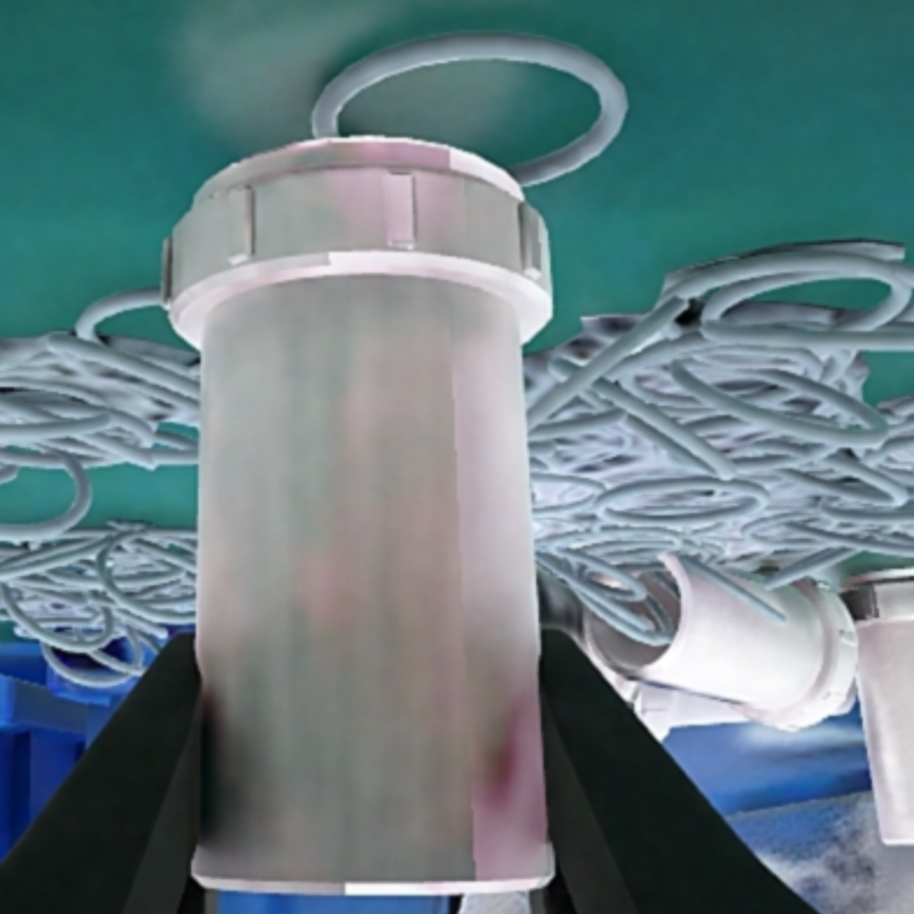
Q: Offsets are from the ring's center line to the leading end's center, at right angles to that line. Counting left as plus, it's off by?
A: 9 mm

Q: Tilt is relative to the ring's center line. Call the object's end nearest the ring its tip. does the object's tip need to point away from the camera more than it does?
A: yes

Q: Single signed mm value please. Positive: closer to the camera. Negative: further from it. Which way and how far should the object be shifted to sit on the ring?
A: 6
